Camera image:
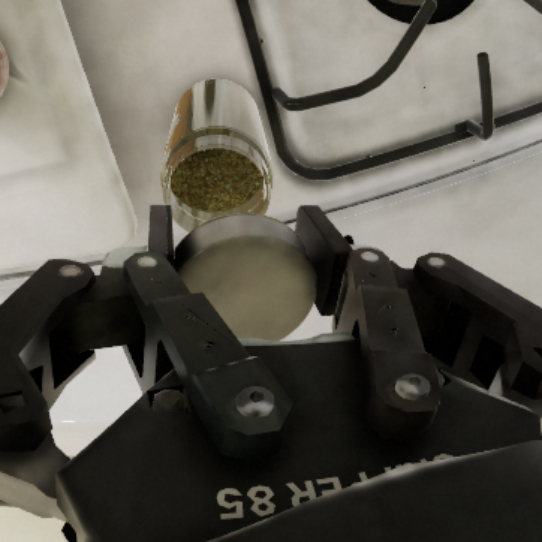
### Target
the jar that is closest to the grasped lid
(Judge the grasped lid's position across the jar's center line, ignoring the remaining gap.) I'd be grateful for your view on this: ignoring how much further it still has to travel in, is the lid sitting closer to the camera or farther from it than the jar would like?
farther

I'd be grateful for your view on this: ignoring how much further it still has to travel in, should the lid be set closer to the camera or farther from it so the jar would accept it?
closer
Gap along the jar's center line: 34.3 mm
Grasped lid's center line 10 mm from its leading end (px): [242, 292]
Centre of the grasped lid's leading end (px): [238, 274]
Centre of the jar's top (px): [216, 194]

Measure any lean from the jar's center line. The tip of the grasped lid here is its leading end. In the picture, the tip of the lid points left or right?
left

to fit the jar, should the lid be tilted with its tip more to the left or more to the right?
right

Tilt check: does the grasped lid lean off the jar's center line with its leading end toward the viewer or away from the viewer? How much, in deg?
Away, 2 degrees
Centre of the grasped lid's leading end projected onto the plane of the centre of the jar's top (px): [236, 220]
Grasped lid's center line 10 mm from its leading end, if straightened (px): [239, 293]
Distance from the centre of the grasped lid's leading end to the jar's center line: 13.4 mm
